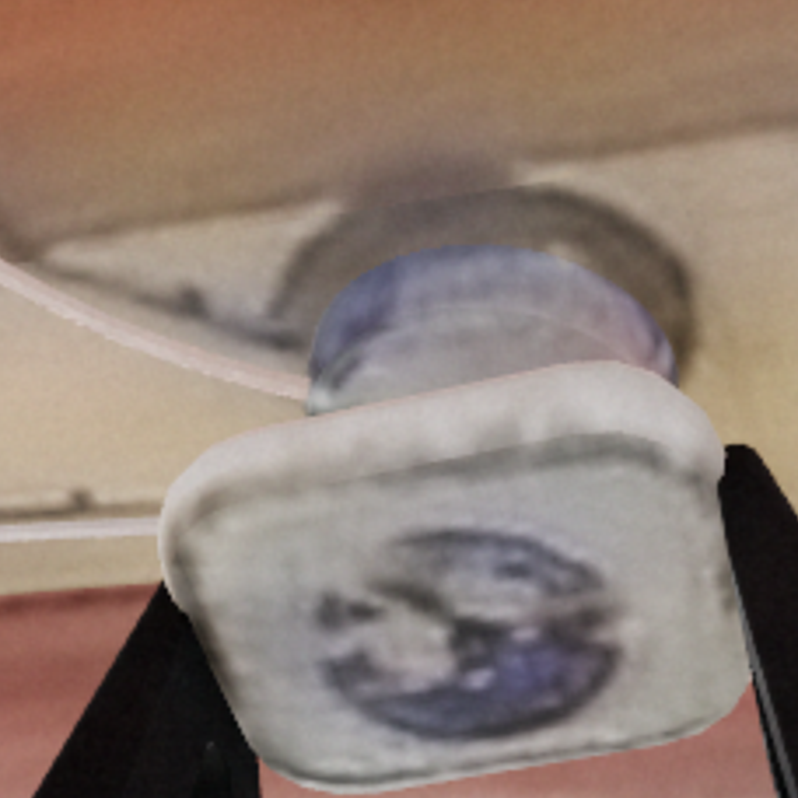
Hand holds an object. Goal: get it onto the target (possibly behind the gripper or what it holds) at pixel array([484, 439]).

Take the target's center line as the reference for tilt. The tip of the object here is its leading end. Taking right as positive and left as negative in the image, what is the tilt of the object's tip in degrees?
-5.1°
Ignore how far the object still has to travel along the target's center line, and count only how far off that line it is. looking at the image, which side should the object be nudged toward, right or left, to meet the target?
right
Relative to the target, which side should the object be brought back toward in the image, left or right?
Right
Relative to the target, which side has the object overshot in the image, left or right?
Left
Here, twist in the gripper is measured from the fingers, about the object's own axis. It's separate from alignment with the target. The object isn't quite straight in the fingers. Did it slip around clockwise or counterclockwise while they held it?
It slipped around counterclockwise, 1.6 degrees.
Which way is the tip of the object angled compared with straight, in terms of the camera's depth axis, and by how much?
Away from the camera, 10.4°
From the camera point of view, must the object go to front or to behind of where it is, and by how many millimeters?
To behind, 9.0 mm
